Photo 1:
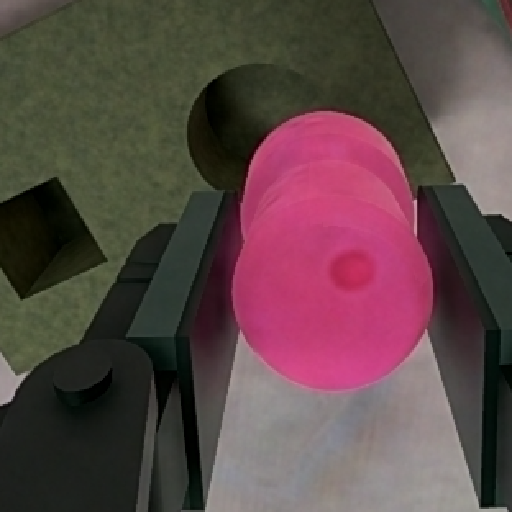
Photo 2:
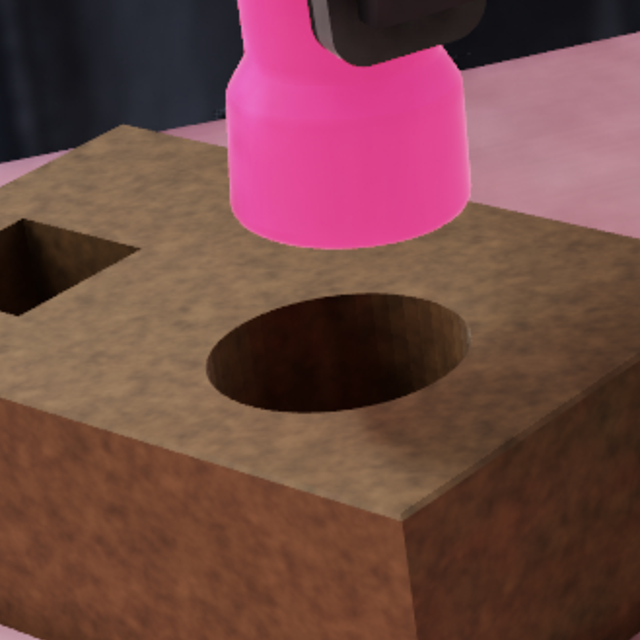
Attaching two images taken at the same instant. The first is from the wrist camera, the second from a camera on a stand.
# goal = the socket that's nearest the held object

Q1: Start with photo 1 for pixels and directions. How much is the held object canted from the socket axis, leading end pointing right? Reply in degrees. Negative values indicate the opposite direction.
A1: 1
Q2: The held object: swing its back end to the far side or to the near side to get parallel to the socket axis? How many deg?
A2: 4° to the far side
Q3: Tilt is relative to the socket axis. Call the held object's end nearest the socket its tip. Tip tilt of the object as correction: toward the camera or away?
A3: As correction, the tip should be tilted 4° toward the camera.
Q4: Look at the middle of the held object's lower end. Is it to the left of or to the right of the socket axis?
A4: Right
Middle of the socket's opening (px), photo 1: (261, 136)
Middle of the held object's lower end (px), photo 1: (325, 184)
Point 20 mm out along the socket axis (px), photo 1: (255, 166)
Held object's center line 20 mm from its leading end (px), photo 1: (327, 223)
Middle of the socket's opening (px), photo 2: (338, 351)
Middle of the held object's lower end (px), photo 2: (351, 209)
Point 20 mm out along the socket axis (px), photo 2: (321, 225)
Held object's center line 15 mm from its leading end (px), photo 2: (345, 105)
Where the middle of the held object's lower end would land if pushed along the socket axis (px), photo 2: (375, 392)
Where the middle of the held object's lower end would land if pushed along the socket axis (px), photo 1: (321, 139)
